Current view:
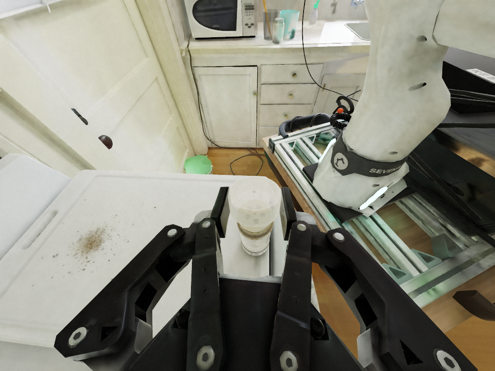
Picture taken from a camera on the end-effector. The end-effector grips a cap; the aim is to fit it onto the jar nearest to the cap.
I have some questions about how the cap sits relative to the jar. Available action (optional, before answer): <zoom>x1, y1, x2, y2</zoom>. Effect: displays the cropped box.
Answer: <zoom>200, 160, 320, 280</zoom>
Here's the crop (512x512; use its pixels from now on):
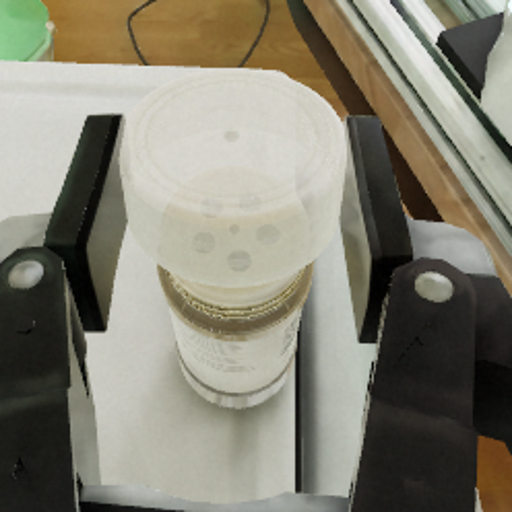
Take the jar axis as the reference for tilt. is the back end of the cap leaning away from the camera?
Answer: yes
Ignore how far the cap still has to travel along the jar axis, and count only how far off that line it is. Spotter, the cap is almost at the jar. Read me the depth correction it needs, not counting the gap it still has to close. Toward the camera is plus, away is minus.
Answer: -12.0 mm
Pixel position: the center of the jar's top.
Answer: x=234, y=228
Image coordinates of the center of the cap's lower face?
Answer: x=232, y=198
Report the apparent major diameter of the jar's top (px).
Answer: 151
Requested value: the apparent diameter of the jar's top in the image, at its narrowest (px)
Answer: 136
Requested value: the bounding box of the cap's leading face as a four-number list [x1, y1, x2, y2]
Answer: [126, 128, 339, 287]
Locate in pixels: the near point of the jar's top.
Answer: x=235, y=302
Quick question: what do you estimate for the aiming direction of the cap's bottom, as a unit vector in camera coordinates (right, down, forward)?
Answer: [0.04, 0.76, 0.64]
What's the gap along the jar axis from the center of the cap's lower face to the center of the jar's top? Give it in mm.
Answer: 38.3 mm
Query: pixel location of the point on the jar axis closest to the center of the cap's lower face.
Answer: x=233, y=149
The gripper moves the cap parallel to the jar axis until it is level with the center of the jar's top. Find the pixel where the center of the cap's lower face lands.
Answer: x=233, y=272
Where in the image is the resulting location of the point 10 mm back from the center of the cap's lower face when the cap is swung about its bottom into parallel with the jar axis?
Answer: x=232, y=174
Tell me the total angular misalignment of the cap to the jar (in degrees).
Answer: 13.9
